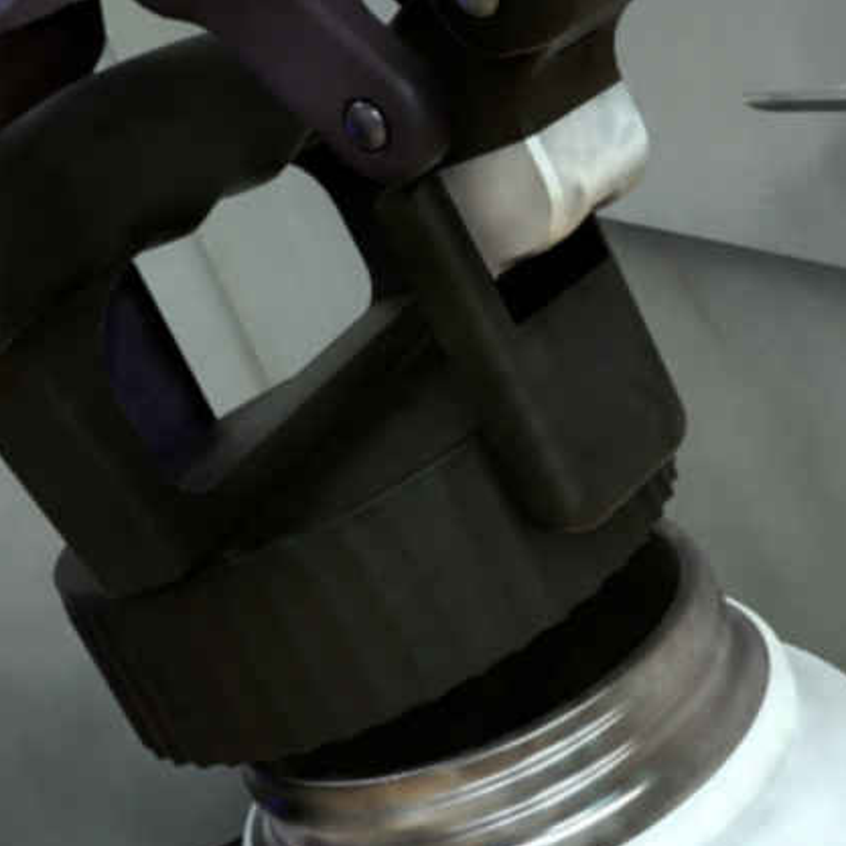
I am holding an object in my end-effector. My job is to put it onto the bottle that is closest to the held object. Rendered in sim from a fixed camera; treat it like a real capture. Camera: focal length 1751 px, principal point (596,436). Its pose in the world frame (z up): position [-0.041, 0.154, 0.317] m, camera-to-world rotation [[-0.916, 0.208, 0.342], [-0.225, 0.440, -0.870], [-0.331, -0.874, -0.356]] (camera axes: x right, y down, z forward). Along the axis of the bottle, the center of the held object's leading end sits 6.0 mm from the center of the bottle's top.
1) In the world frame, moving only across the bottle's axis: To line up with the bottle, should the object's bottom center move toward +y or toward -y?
+y

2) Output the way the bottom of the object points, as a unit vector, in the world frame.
[-0.10, 0.01, -0.99]

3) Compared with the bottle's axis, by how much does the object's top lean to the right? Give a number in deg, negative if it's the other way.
-5

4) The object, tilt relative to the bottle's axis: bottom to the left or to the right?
right

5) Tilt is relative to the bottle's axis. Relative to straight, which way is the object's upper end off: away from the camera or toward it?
Its upper end is off away from the camera.

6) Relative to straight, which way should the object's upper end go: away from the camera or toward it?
Its upper end should go toward the camera.

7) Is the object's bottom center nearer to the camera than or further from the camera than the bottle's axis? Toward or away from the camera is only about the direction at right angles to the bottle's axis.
further

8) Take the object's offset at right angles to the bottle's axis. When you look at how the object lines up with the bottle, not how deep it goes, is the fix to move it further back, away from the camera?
No

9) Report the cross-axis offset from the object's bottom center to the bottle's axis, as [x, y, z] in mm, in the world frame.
[-5.1, 1.7, 0.0]

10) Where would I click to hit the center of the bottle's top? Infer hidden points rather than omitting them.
(462,628)

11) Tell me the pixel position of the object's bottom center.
(409,585)

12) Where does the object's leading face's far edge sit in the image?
(378,505)

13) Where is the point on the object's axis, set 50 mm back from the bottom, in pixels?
(199,199)

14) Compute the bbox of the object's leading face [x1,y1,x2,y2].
[141, 432, 677, 772]

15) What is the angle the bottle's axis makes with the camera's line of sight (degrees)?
65 degrees

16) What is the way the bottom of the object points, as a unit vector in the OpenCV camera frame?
[0.42, 0.86, 0.31]

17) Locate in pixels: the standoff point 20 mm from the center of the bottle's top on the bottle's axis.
(398,479)

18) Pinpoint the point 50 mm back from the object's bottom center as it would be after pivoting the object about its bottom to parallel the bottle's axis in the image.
(235,188)

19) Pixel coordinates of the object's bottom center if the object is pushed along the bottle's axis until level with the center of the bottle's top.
(428,628)

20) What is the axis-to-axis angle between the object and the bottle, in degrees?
6 degrees
